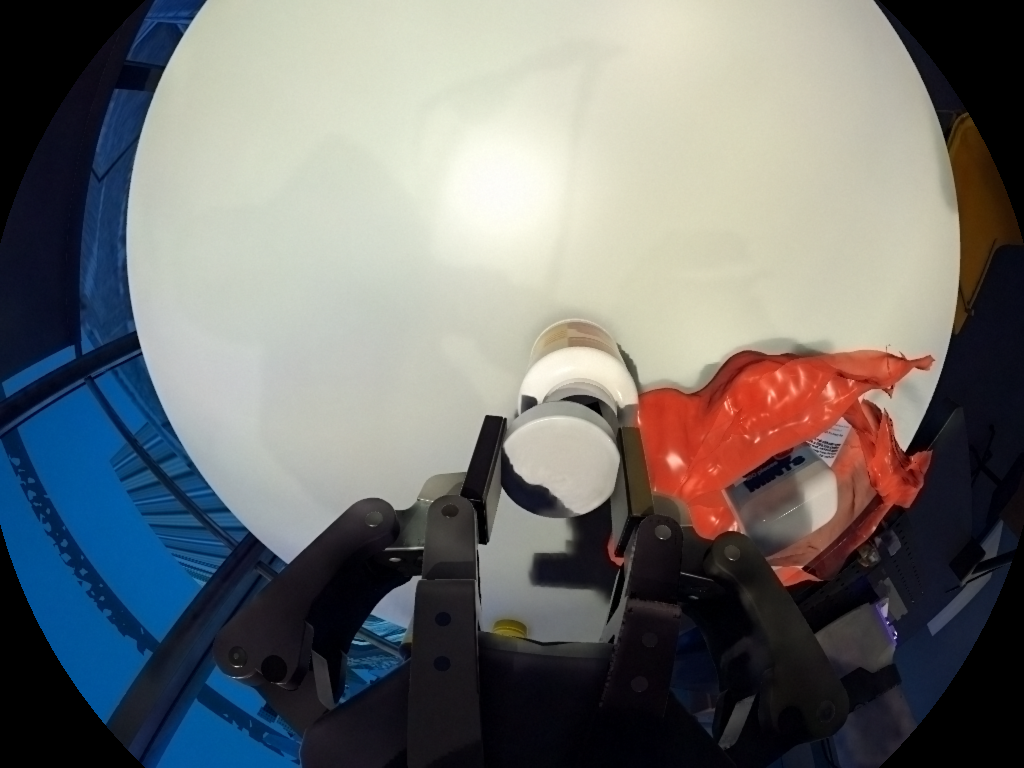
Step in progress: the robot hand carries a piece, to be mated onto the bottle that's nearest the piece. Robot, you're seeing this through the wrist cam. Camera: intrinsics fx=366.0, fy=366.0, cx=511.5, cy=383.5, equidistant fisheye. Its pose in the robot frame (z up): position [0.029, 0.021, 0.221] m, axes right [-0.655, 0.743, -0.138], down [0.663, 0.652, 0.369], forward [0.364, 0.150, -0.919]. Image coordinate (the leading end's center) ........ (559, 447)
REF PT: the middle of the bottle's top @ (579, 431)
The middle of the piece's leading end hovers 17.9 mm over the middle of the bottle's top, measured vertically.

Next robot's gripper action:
Shift the piece 7.5 mm to the right and 3.6 mm away from the viewer. Then slide it straight on.

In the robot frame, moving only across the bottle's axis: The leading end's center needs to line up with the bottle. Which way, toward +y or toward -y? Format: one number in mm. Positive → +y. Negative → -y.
7.8

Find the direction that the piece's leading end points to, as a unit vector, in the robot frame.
[0.02, 0.00, -1.00]

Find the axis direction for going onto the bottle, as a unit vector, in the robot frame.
[0.00, 0.00, -1.00]

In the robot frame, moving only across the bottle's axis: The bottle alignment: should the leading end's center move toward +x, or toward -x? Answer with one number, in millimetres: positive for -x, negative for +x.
2.9
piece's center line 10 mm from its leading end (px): (559, 463)
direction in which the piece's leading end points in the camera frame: [0.13, -0.36, 0.92]
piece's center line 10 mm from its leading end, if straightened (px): (559, 463)
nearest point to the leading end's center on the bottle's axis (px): (581, 455)
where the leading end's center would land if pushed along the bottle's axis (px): (560, 423)
